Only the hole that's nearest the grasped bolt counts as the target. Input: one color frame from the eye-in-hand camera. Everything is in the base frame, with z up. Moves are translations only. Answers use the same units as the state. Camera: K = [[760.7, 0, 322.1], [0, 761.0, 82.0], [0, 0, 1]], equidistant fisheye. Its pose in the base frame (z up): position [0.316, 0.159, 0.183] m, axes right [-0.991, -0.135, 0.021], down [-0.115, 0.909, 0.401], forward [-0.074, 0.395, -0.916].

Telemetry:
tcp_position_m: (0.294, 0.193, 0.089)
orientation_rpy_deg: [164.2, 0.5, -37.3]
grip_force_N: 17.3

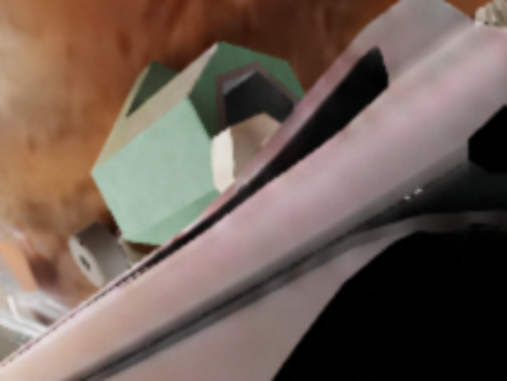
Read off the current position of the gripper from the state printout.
(0.294, 0.193, 0.089)
